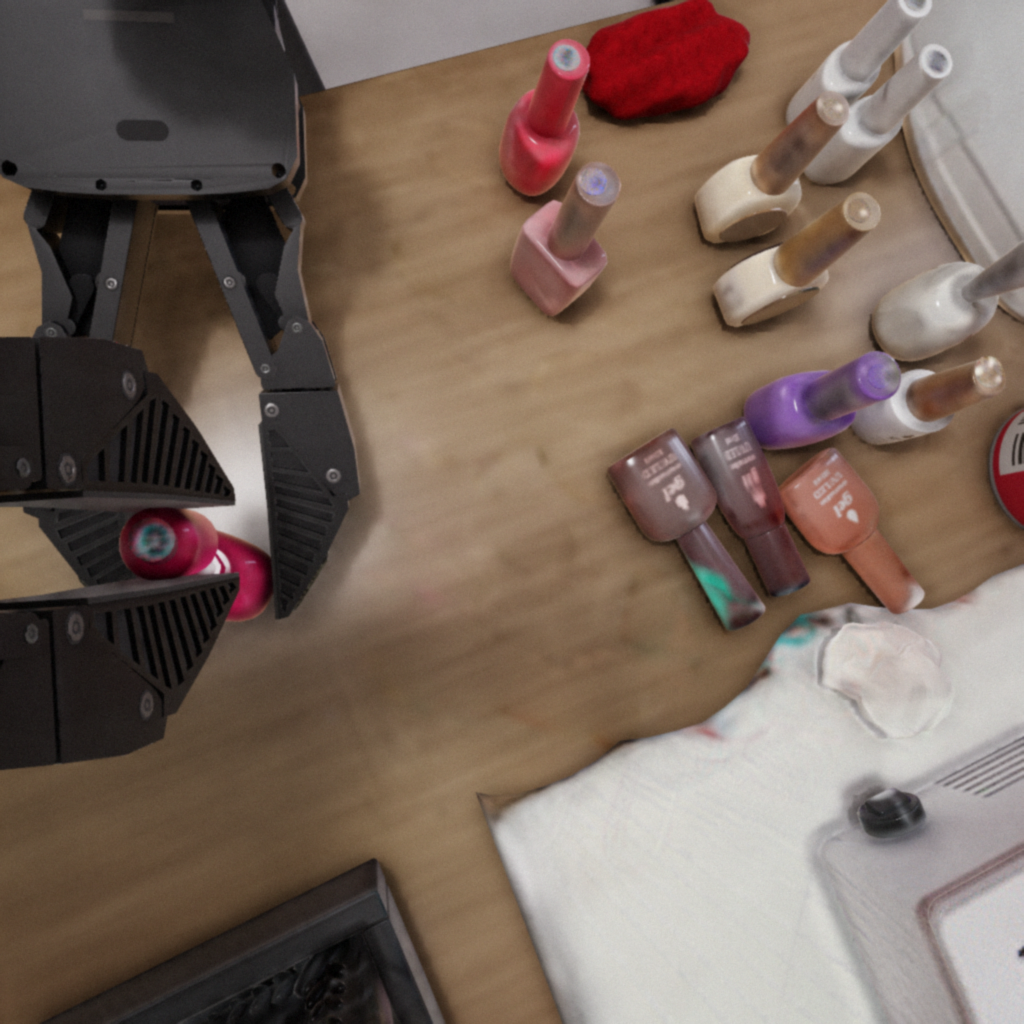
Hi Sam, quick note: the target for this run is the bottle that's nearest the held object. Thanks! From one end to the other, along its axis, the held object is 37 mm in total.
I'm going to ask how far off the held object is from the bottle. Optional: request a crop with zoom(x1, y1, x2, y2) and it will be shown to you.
zoom(130, 450, 300, 620)
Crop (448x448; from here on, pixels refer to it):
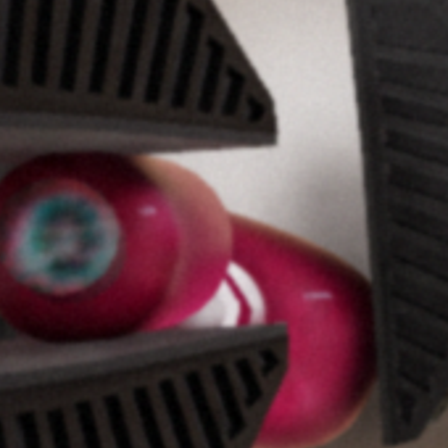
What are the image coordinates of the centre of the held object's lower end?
(142, 243)
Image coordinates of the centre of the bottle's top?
(179, 315)
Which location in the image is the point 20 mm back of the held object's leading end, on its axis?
(104, 245)
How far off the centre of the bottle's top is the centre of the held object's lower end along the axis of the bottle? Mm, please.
Hard to tell from nearly end-on: probably 10 to 38 mm. A side view would settle it.
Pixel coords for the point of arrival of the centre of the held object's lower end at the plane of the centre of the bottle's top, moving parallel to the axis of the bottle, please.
(200, 261)
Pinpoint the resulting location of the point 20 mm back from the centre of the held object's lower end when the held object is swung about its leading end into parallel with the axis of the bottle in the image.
(96, 229)
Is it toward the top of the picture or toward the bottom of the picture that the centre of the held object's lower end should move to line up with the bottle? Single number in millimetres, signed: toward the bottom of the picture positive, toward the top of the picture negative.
6
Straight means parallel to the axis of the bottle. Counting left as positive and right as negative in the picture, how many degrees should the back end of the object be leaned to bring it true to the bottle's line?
2°
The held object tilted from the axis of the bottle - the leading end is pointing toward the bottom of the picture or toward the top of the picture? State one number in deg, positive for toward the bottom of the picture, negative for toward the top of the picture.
-4
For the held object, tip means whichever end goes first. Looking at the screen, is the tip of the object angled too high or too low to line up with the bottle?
Too high
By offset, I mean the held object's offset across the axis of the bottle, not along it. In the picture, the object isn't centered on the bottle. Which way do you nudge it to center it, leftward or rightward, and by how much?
Leftward, 2 mm
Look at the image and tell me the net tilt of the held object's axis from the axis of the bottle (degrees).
5°
